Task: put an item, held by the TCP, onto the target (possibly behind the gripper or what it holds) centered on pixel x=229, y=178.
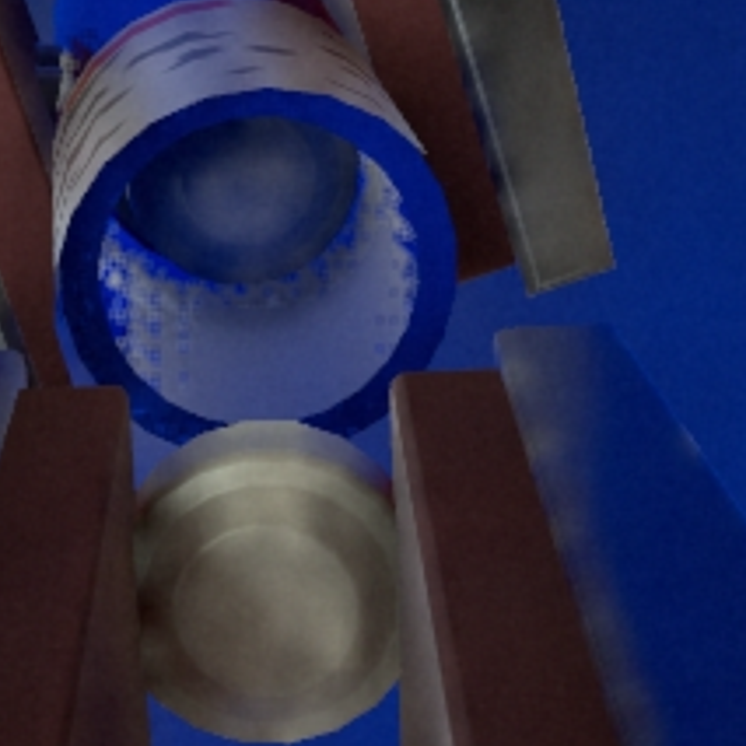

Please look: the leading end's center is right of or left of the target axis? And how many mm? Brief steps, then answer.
Leading end at (268, 562), target at (229, 178)
Gap along the axis ≈ 24.0 mm
Pushed straight on, it lands at (229, 332)
Its miss has a component of 0.6 px left
Scale that way ≈ 26.38 px/mm
Offset = 0.6 / 26.38 = 0.0 mm
=> 0.0 mm
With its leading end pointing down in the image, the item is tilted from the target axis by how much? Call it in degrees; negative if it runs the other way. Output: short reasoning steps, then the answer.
Leading end at (268, 562)
10 mm back along its center line: (265, 708)
If it were straight, that would be at (293, 706)
The difference has a component of 1.3 px down in the image
At about 36.09 px/mm, that's 1.3 / 36.09 = 0.0 mm
Its back end leans asin(0.0 / 10) = 0° that way
=> 0
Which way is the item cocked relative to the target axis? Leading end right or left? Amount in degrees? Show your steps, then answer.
Leading end at (268, 562)
10 mm back along its center line: (265, 708)
If it were straight, that would be at (293, 706)
The difference has a component of 28.0 px left
At about 39.39 px/mm, that's 28.0 / 39.39 = 0.7 mm
Its back end leans asin(0.7 / 10) = 4° that way, so its leading end points right
=> 4° right
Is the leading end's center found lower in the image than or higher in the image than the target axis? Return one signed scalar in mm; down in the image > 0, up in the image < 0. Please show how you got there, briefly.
Leading end at (268, 562), target at (229, 178)
Gap along the axis ≈ 24.0 mm
Pushed straight on, it lands at (229, 332)
Its miss has a component of 153.1 px down in the image
Scale that way ≈ 25.61 px/mm
Offset = 153.1 / 25.61 = 6.0 mm
=> 6.0
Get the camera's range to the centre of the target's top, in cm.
9.4 cm
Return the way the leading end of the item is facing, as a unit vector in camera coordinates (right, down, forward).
[0.01, -0.31, 0.95]
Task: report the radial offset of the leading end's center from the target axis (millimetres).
6.0
